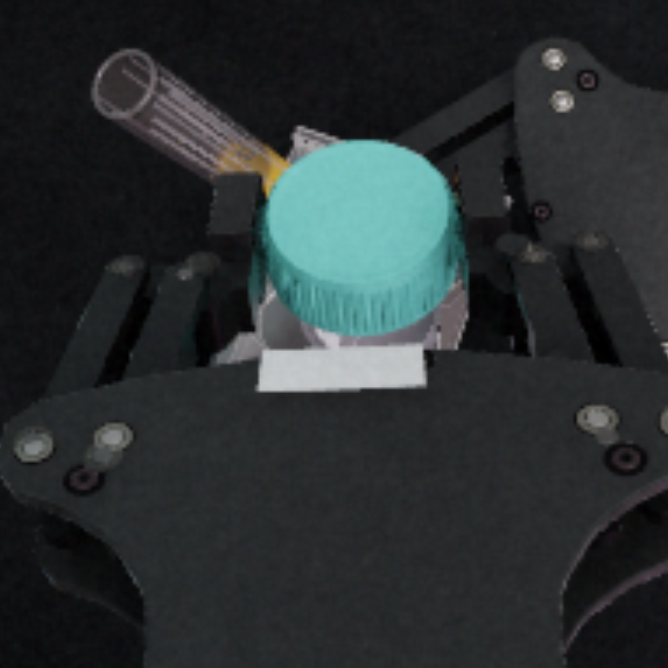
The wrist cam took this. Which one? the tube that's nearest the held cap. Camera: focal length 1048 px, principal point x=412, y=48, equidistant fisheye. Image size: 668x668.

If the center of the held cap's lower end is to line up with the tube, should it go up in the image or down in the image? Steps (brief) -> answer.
Lower end at x=363, y=255, tube at x=369, y=303
Gap along the axis ≈ 19.9 mm
Pushed straight on, it lands at x=368, y=276
Its miss has a component of 26.7 px up in the image
Scale that way ≈ 4.99 px/mm
Offset = 26.7 / 4.99 = 5.4 mm
Final answer: Down
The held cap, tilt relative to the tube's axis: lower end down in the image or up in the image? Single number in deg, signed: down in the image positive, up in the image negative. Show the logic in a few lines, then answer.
Lower end at x=363, y=255
10 mm back along its center line: x=359, y=221
If it were straight, that would be at x=360, y=243
The difference has a component of 23.0 px up in the image
At about 5.7 px/mm, that's 23.0 / 5.7 = 4.0 mm
Its top leans asin(4.0 / 10) = 24° that way, so its lower end points down in the image
Final answer: 24
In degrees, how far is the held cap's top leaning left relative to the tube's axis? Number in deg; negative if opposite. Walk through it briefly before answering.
Lower end at x=363, y=255
10 mm back along its center line: x=359, y=221
If it were straight, that would be at x=360, y=243
The difference has a component of 1.8 px left
At about 5.88 px/mm, that's 1.8 / 5.88 = 0.3 mm
Its top leans asin(0.3 / 10) = 2° that way, so its lower end points right
Final answer: 2
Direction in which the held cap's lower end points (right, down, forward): [0.03, 0.73, 0.68]
